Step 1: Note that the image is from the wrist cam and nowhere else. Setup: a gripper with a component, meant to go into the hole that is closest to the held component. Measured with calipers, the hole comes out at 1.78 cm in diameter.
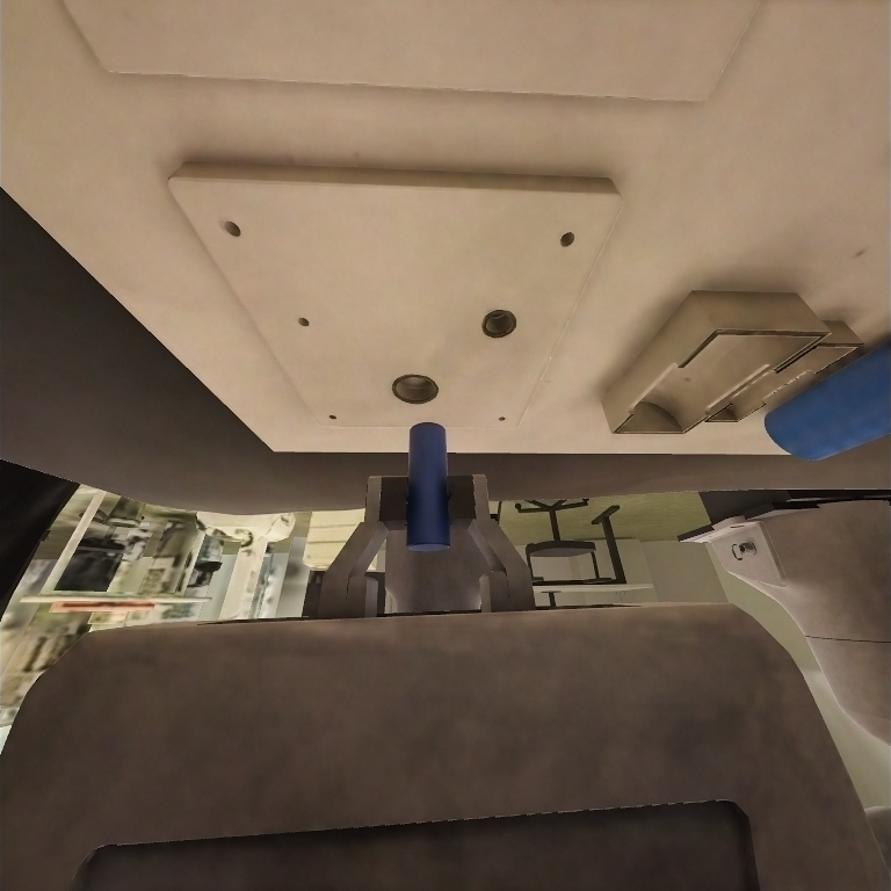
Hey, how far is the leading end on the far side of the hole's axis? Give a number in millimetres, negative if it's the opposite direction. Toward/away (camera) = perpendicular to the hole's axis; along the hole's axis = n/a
1.4
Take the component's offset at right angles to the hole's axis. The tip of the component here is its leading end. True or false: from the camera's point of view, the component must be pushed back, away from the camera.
False
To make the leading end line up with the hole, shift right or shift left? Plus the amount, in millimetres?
6.0 mm left
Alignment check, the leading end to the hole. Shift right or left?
Left
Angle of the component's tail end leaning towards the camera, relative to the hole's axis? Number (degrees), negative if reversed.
0
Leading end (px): [427, 431]
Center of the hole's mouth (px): [415, 390]
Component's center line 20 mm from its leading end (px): [428, 473]
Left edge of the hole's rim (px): [395, 389]
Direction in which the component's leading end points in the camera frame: [-0.04, -0.88, 0.47]
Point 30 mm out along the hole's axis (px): [413, 447]
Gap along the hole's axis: 21.0 mm
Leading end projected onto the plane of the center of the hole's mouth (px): [428, 392]
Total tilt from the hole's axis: 1°
